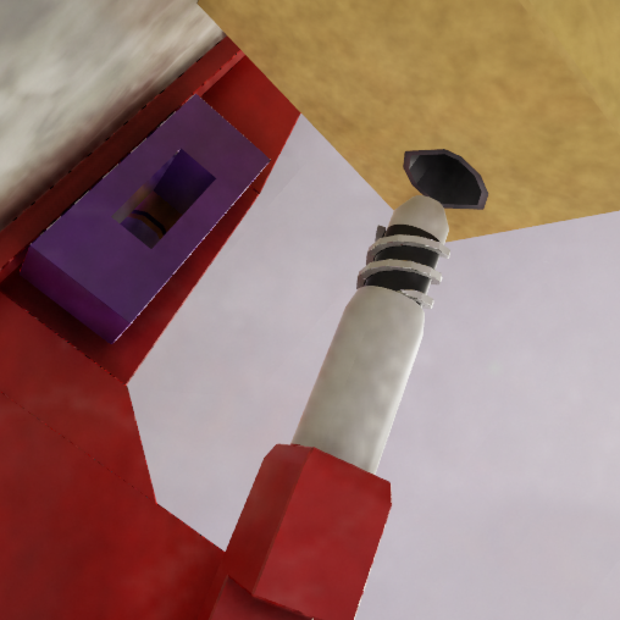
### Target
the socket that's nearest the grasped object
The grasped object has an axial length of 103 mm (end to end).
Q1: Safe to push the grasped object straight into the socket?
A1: Not yet. Tilt the grasped object's rear end 13° to the left, pivoting on its leading end. Then guide it straight in.
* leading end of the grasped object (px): x=427, y=204
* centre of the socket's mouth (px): x=444, y=180
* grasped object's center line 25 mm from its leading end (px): x=383, y=322
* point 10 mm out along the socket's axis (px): x=418, y=217
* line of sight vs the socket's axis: 56°
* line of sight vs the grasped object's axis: 61°
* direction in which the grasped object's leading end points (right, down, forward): [0.35, -0.86, 0.37]
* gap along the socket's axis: 6.5 mm
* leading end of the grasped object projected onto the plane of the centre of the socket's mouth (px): x=443, y=180
